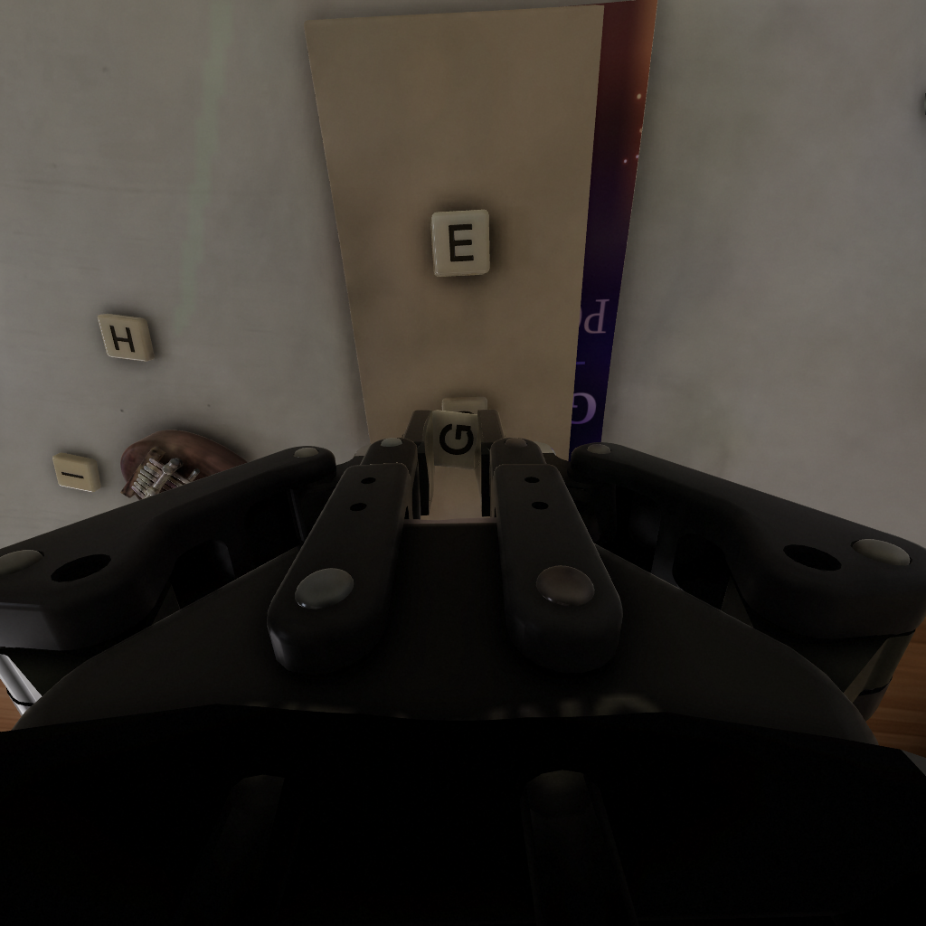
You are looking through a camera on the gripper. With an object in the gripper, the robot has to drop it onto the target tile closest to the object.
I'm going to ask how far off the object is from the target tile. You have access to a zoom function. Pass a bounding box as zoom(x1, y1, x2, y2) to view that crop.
zoom(380, 330, 550, 500)
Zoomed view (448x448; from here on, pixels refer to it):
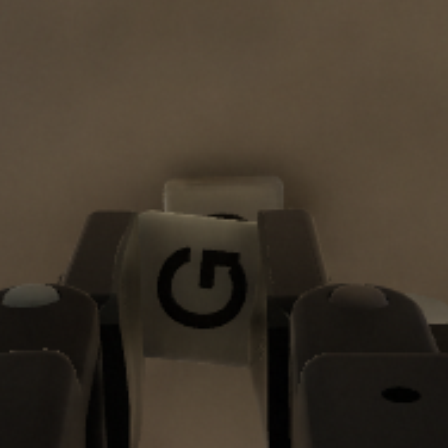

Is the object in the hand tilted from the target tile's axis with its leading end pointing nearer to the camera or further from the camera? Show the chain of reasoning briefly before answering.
Leading end at x=203, y=288
10 mm back along its center line: x=201, y=295
If it were straight, that would be at x=200, y=320
The difference has a component of 23.1 px nearer to the camera
At about 7.17 px/mm, that's 23.1 / 7.17 = 3.2 mm
Its rear end leans asin(3.2 / 10) = 19° that way, so its leading end points further from the camera
Answer: further

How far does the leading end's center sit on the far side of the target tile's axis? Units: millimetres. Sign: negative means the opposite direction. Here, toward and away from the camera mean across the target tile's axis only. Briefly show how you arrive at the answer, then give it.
Leading end at x=203, y=288, target tile at x=224, y=241
Gap along the axis ≈ 29.8 mm
Pushed straight on, it lands at x=208, y=213
Its miss has a component of 26.8 px nearer to the camera
Scale that way ≈ 5.86 px/mm
Offset = 26.8 / 5.86 = 4.6 mm
Answer: -4.6

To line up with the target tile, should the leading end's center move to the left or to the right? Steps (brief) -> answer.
Leading end at x=203, y=288, target tile at x=224, y=241
Gap along the axis ≈ 29.8 mm
Pushed straight on, it lands at x=208, y=213
Its miss has a component of 17.6 px to the left
Scale that way ≈ 6.21 px/mm
Offset = 17.6 / 6.21 = 2.8 mm
Answer: right

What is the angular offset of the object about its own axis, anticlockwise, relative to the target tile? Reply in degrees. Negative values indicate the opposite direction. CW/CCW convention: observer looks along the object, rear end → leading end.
-8

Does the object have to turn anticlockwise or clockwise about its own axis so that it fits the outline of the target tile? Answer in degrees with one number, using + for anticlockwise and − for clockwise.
8

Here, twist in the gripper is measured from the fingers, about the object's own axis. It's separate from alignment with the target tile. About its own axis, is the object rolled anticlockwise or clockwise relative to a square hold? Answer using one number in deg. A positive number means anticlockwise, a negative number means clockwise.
-8

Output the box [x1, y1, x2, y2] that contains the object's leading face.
[125, 209, 282, 366]

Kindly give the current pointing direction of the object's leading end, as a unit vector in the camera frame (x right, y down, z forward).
[0.00, -0.14, 0.99]

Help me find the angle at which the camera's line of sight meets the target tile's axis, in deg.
21°

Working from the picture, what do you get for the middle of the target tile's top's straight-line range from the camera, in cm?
17.6 cm
